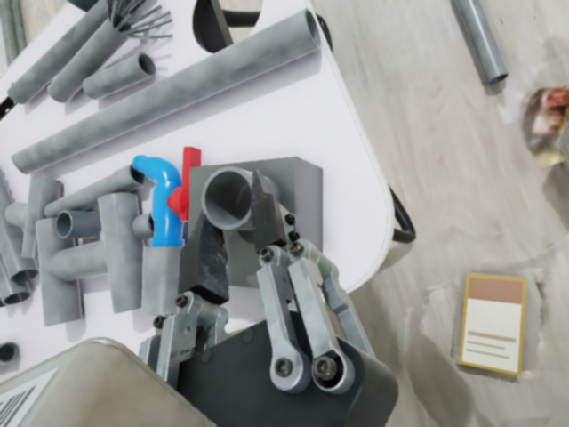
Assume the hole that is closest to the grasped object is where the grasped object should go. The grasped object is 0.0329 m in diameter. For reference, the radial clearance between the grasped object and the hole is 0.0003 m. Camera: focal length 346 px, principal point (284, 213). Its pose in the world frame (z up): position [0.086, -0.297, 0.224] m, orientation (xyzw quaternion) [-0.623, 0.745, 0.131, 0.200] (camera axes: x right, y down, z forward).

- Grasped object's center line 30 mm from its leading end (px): (230, 198)
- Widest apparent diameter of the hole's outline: 55 px
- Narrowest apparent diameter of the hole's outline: 46 px
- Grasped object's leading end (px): (257, 202)
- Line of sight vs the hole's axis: 32.1°

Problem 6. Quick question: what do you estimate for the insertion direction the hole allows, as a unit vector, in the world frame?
[0.00, 0.00, -1.00]
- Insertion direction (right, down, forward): [0.46, 0.05, 0.89]
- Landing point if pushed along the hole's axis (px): (259, 203)
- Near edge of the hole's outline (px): (281, 220)

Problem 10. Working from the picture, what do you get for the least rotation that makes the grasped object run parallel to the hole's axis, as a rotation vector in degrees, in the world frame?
[-5, 1, 0]

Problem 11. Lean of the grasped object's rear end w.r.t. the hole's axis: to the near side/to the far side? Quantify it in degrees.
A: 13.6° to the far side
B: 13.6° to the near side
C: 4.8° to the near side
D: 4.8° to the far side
C

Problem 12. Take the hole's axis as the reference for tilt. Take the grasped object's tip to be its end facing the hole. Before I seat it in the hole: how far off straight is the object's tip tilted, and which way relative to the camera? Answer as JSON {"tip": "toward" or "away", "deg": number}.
{"tip": "away", "deg": 4.8}
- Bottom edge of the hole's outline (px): (253, 244)
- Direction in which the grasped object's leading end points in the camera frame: [0.39, 0.05, 0.92]
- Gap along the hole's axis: 0.003 m
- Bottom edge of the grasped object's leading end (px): (253, 230)
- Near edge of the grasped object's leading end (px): (282, 205)
